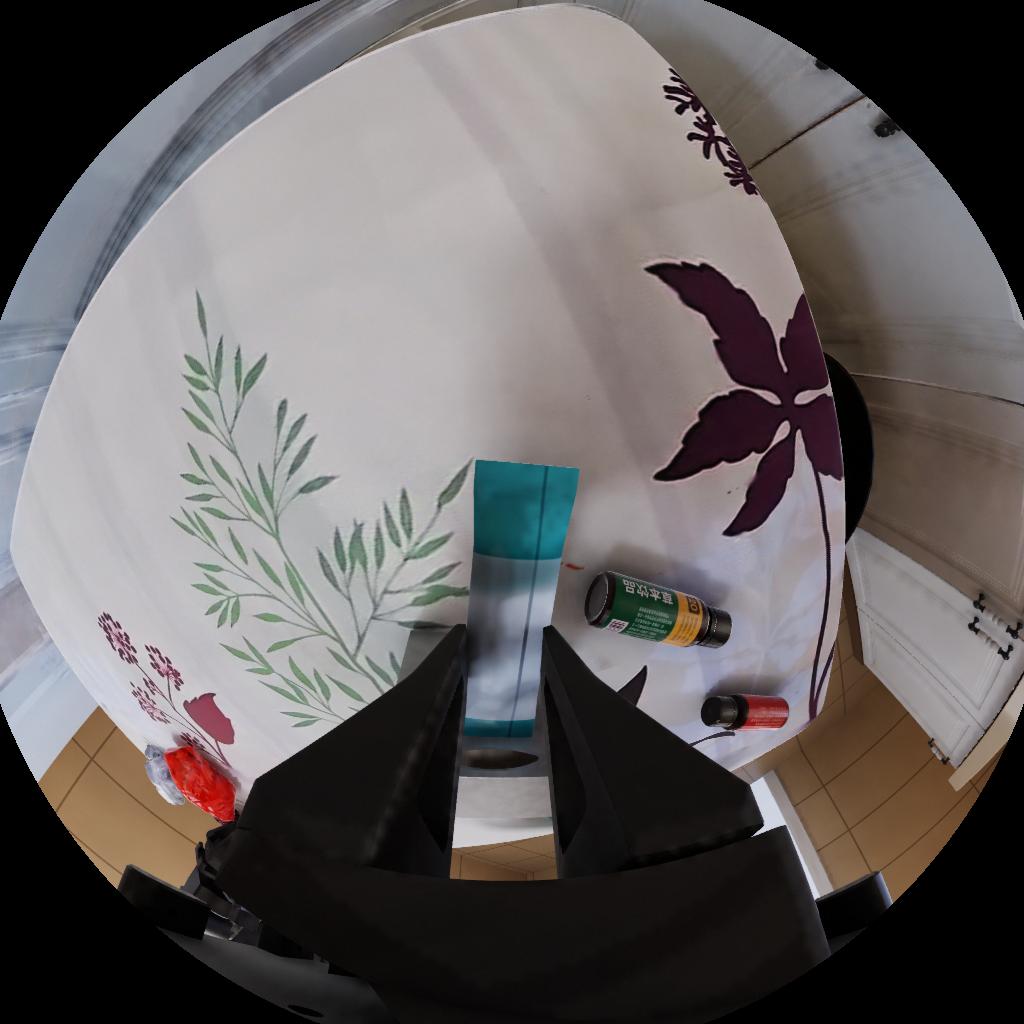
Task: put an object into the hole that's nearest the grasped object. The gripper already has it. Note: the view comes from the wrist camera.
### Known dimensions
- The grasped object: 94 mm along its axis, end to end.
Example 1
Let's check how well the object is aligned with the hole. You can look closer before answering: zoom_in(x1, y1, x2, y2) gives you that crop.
zoom_in(380, 440, 740, 800)
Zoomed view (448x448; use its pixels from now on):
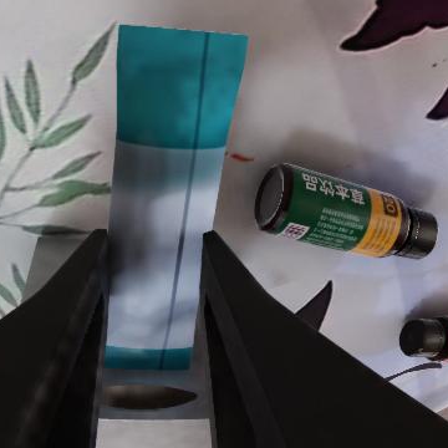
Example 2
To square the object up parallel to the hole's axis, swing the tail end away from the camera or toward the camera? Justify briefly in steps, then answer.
Leading end at (144, 368)
50 mm back along its center line: (162, 225)
If it were straight, that would be at (155, 233)
The difference has a component of 10.0 px away from the camera
At about 2.7 px/mm, that's 10.0 / 2.7 = 3.7 mm
Its tail end leans asin(3.7 / 50) = 4° that way, so its leading end points toward the camera
Answer: Toward
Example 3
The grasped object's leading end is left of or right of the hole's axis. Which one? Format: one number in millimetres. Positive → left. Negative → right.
-0.2
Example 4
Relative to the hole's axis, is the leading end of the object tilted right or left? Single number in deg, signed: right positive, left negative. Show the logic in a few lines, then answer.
Leading end at (144, 368)
50 mm back along its center line: (162, 225)
If it were straight, that would be at (155, 233)
The difference has a component of 6.1 px right
At about 4.55 px/mm, that's 6.1 / 4.55 = 1.3 mm
Its tail end leans asin(1.3 / 50) = 1° that way, so its leading end points left
Answer: -1
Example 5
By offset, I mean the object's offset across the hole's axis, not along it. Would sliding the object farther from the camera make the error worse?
Yes
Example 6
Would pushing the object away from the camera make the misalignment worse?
Yes
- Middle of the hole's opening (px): (140, 397)
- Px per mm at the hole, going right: 3.7
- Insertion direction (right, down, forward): [-0.08, 0.94, 0.34]
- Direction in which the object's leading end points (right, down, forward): [-0.10, 0.96, 0.27]
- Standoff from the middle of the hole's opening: 0.8 mm
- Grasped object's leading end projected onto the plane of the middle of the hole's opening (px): (143, 370)
